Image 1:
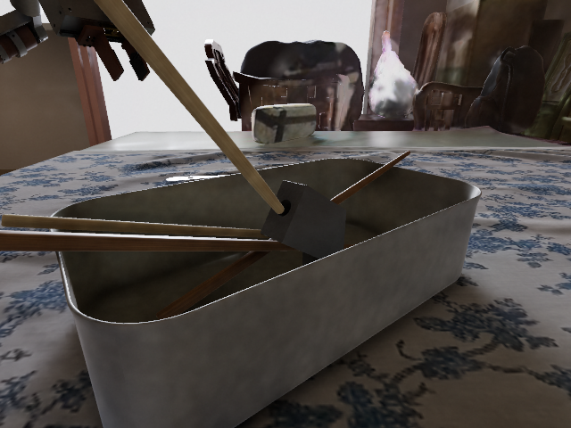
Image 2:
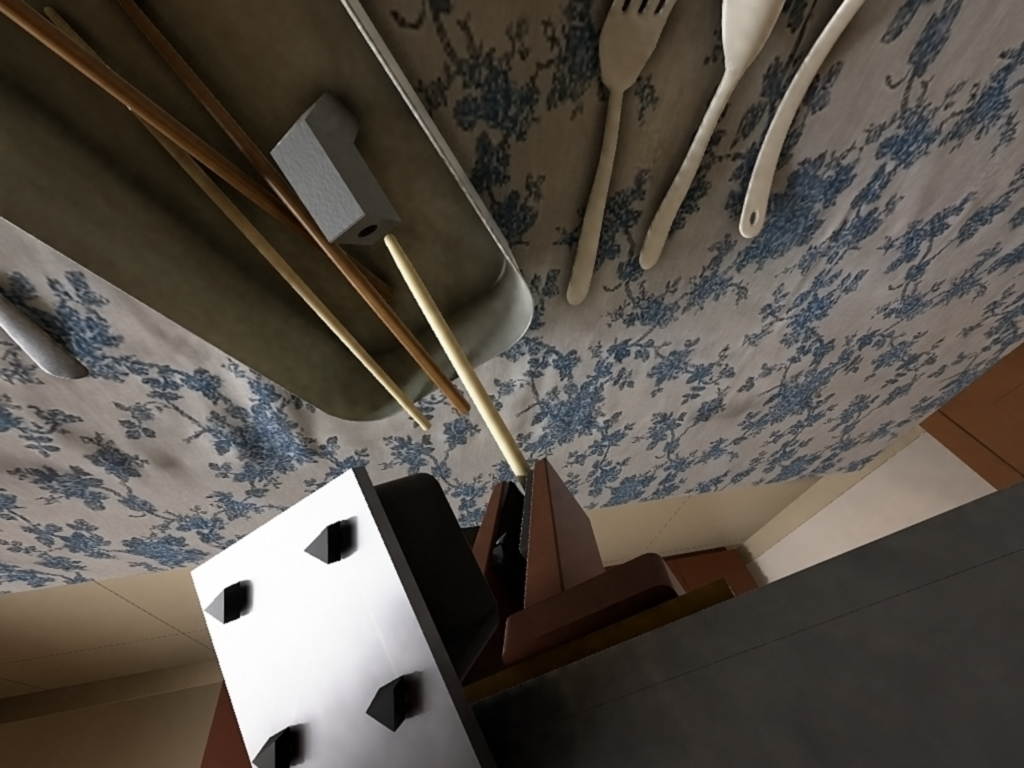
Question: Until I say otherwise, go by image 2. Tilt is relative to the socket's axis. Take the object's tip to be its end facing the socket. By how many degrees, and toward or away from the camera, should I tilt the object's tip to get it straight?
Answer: 17 degrees, toward the camera.
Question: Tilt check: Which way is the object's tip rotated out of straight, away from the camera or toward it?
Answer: The tip is rotated 17° away from the camera.
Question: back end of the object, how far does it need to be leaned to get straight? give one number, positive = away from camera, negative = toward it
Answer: +17°
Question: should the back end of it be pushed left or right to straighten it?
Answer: right
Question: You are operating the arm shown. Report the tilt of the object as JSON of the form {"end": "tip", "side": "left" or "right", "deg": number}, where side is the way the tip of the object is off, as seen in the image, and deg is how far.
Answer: {"end": "tip", "side": "right", "deg": 3}
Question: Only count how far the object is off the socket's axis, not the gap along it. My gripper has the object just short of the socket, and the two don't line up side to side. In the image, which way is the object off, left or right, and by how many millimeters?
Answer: Right, 5.1 mm
